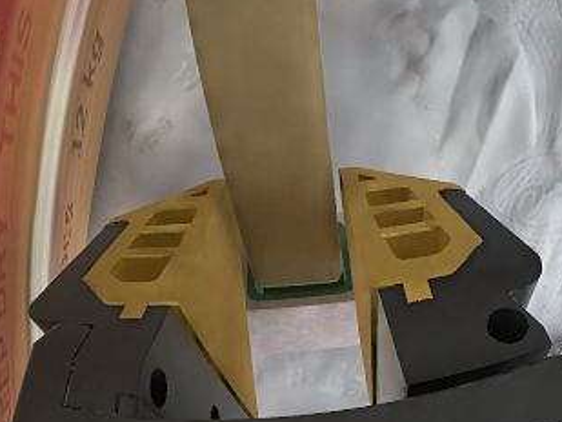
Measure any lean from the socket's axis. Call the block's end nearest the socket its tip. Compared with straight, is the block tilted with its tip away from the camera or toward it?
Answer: It's tilted with its tip toward the camera.

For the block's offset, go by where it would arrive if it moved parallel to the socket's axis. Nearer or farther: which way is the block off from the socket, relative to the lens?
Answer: Nearer

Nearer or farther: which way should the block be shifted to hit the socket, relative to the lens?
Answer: Farther
